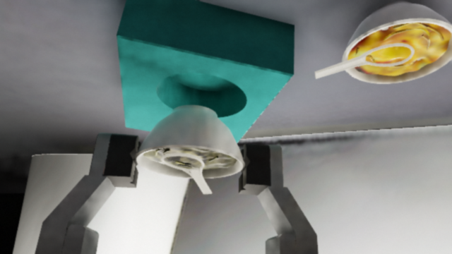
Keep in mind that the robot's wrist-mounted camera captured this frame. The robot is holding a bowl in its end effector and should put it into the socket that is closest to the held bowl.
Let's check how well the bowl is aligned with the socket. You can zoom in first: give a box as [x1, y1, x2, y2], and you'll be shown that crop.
[60, 0, 290, 230]
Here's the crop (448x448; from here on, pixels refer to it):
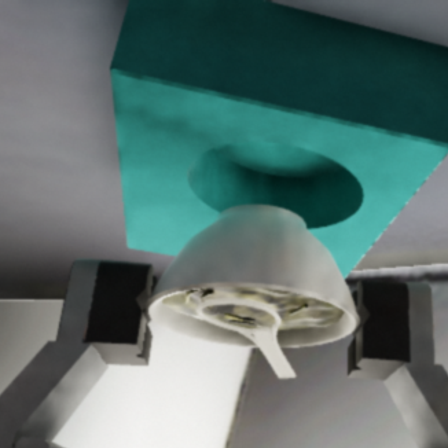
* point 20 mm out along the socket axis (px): (265, 268)
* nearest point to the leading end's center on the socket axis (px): (268, 244)
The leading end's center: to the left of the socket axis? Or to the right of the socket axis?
left
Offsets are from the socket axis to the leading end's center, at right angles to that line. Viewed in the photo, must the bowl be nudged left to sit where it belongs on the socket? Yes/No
No
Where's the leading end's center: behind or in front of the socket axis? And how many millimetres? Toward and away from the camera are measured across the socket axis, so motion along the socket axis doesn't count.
10.3 mm in front
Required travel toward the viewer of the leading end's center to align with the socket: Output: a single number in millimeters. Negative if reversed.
-10.3
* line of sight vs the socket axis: 62 deg
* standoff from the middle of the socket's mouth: 14.2 mm
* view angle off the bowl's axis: 65 deg
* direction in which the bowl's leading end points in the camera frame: [0.03, -0.92, 0.40]
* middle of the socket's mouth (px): (275, 191)
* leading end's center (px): (261, 224)
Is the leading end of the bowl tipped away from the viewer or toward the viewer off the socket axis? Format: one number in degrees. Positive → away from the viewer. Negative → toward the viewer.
0
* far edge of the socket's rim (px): (270, 227)
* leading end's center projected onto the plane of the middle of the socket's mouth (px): (269, 168)
